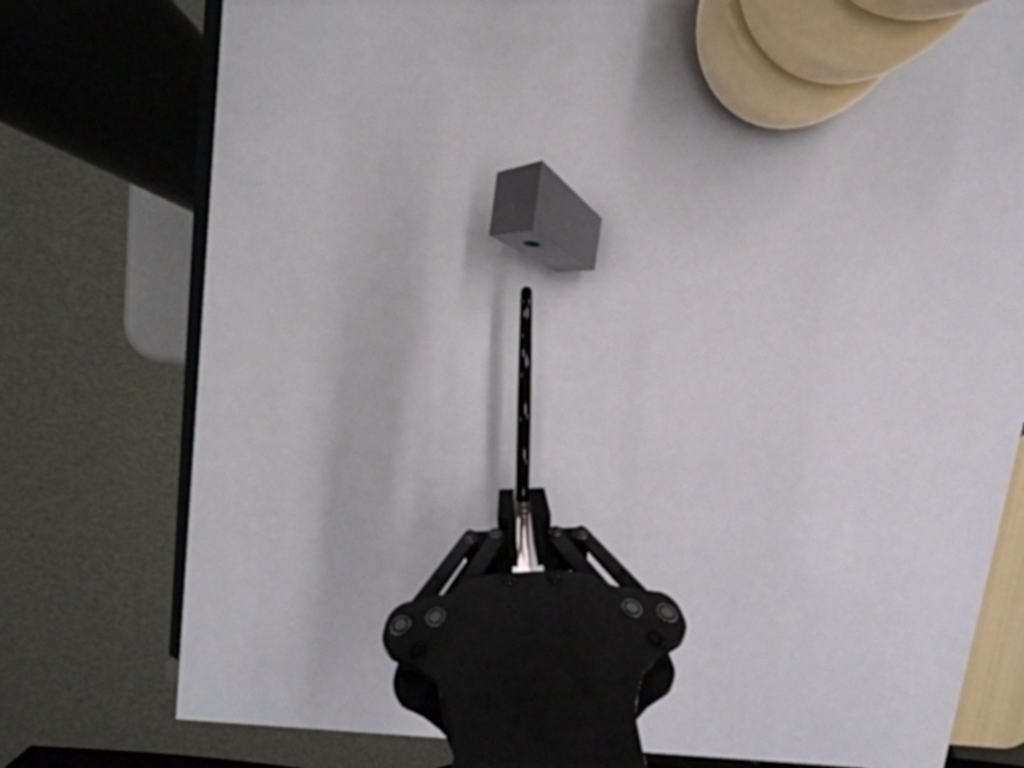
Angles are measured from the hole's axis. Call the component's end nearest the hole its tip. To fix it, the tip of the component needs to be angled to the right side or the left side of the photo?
It needs to be angled to the right side.
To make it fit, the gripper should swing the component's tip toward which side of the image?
Right
